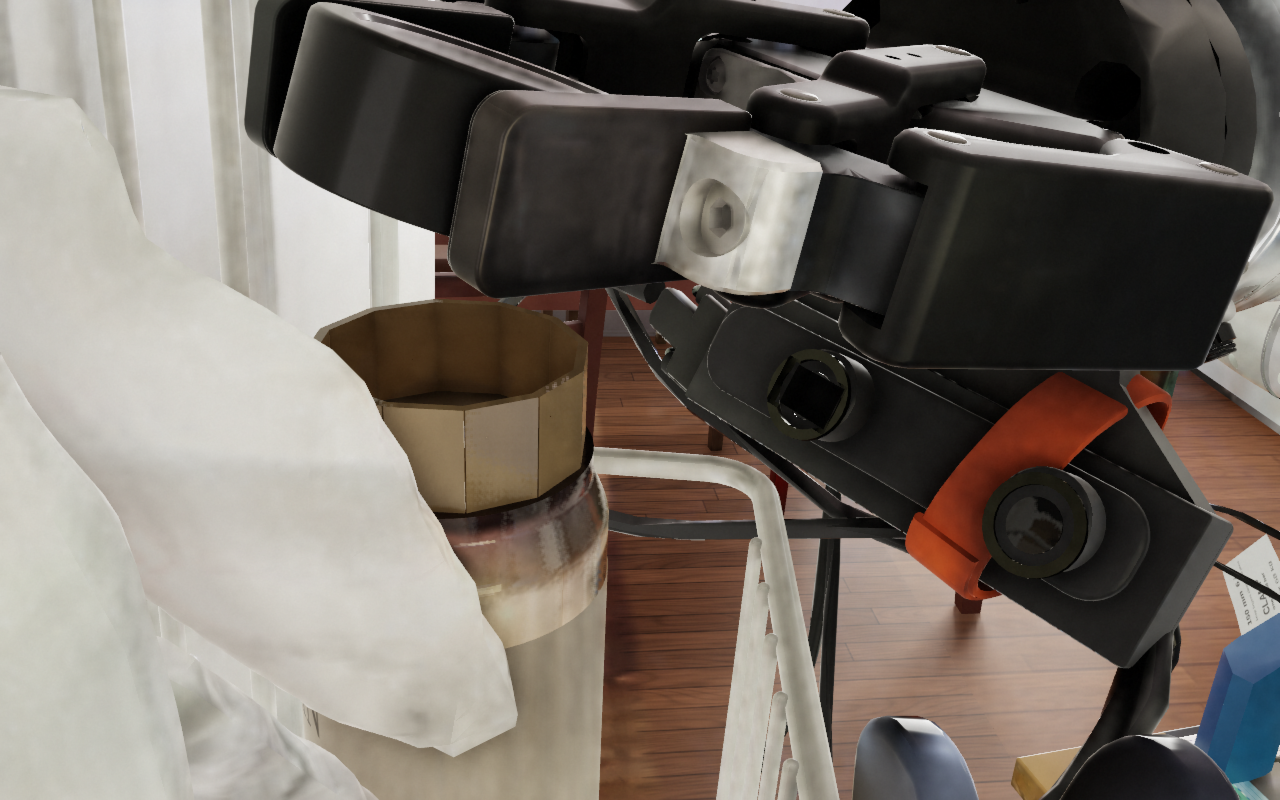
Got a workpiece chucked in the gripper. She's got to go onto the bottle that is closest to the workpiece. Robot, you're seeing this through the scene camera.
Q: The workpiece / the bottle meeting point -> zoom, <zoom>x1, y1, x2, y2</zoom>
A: <zoom>90, 0, 690, 600</zoom>
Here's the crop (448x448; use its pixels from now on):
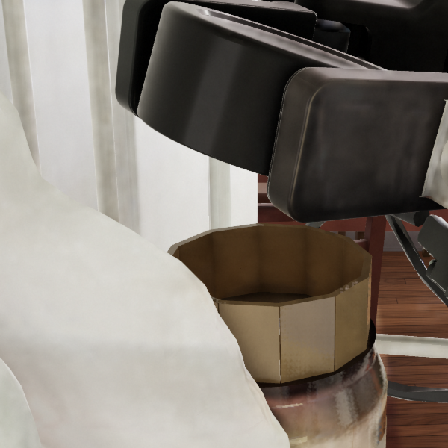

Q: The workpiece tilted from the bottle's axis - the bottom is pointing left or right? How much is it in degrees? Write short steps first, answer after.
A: Bottom at (265, 149)
10 mm back along its center line: (281, 93)
If it were straight, that would be at (264, 91)
The difference has a component of 17.2 px right
At about 5.95 px/mm, that's 17.2 / 5.95 = 2.9 mm
Its rear end leans asin(2.9 / 10) = 17° that way, so its bottom points left
Answer: left, 17 degrees

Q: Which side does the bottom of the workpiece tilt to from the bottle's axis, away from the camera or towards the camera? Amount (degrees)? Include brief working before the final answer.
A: If it were straight, the workpiece would be seen about 74° from end-on
It's seen about 80° from end-on
Its rear end leans 80 - 74 = 6° away from the camera, so its bottom points towards the camera
Answer: towards, 6 degrees
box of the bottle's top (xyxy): [159, 223, 371, 304]
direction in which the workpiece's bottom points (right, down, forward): [-0.32, 0.91, 0.28]
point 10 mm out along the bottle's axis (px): (267, 207)
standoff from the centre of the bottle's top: 20.6 mm
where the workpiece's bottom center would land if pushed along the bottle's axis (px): (266, 258)
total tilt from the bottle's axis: 18 degrees
